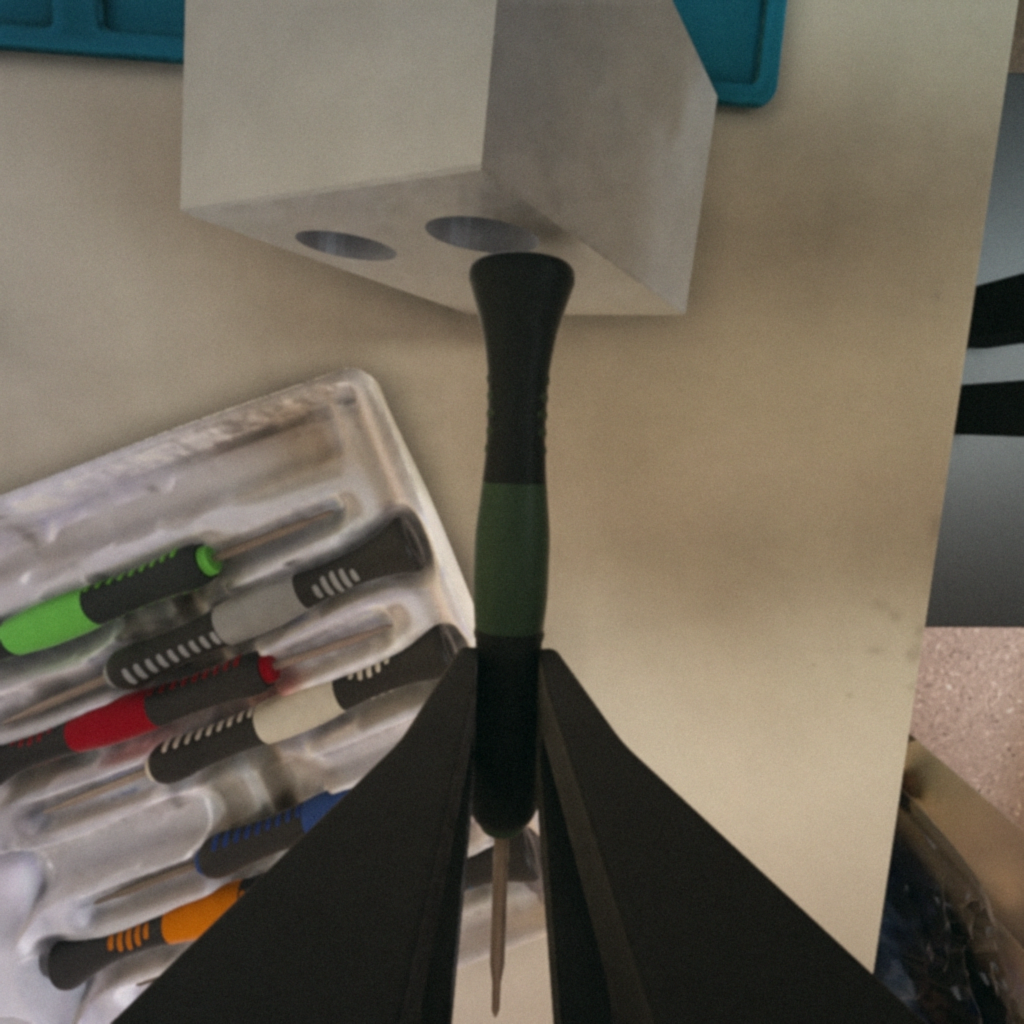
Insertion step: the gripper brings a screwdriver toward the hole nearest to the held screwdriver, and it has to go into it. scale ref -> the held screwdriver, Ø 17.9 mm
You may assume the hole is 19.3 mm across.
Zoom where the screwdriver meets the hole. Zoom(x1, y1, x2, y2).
zoom(370, 190, 840, 660)
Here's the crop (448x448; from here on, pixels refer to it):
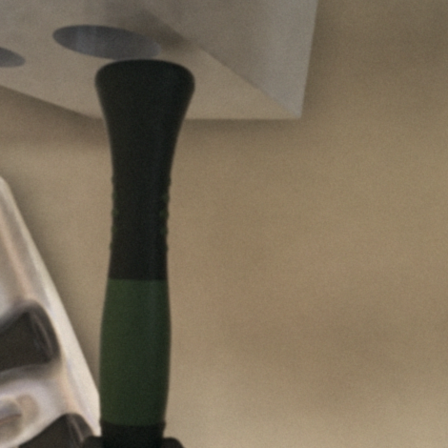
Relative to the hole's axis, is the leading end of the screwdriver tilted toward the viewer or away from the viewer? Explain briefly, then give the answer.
If it were straight, the screwdriver would be seen about 76° from end-on
It's seen about 73° from end-on
Its rear end leans 76 - 73 = 3° toward the viewer, so its leading end points away from the viewer
Answer: away
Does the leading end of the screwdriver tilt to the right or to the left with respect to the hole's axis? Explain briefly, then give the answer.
Leading end at (145, 68)
50 mm back along its center line: (135, 347)
If it were straight, that would be at (115, 343)
The difference has a component of 19.2 px to the right
At about 5.33 px/mm, that's 19.2 / 5.33 = 3.6 mm
Its rear end leans asin(3.6 / 50) = 4° that way, so its leading end points to the left
Answer: left
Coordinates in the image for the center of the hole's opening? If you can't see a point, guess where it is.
(107, 44)
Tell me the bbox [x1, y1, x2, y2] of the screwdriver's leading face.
[96, 51, 194, 82]
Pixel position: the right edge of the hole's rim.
(161, 51)
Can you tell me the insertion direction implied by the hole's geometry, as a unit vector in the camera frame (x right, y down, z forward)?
[0.11, -0.98, -0.15]
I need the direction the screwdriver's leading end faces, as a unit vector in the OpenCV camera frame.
[0.03, -0.99, -0.10]
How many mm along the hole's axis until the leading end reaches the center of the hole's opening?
3.5 mm
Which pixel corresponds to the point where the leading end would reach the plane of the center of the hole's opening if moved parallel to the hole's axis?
(147, 47)
